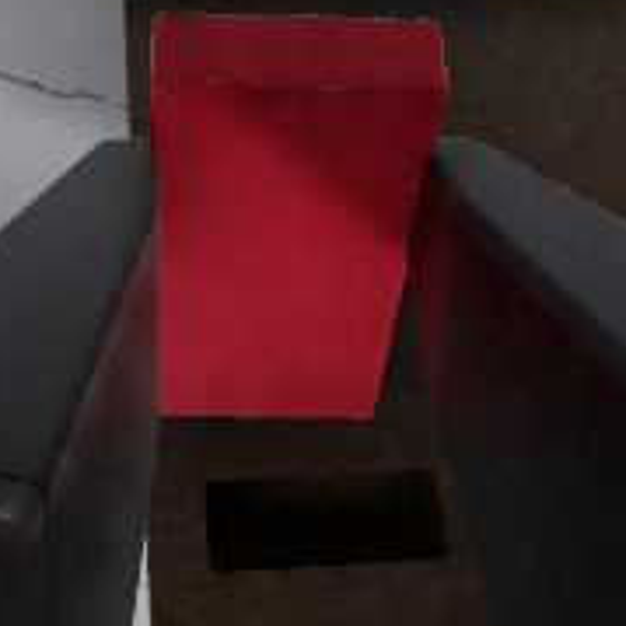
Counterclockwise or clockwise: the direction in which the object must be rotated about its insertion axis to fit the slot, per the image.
counterclockwise
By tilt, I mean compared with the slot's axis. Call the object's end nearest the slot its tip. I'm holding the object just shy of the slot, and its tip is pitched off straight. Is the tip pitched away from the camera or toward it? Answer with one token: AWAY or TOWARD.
TOWARD
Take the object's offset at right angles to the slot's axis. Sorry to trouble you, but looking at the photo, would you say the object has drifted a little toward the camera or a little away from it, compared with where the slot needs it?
away
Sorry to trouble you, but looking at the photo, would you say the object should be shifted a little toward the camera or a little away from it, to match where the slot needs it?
toward
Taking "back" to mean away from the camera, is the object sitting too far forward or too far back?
too far back
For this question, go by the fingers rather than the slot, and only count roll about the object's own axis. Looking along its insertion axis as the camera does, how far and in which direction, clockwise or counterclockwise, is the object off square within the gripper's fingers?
It's 2° clockwise off square in the fingers.
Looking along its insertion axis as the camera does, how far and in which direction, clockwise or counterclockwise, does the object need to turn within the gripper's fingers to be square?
It needs to turn 2° counterclockwise in the fingers.
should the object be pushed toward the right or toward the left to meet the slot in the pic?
toward the right
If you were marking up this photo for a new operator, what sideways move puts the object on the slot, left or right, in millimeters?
Right, 7.5 mm
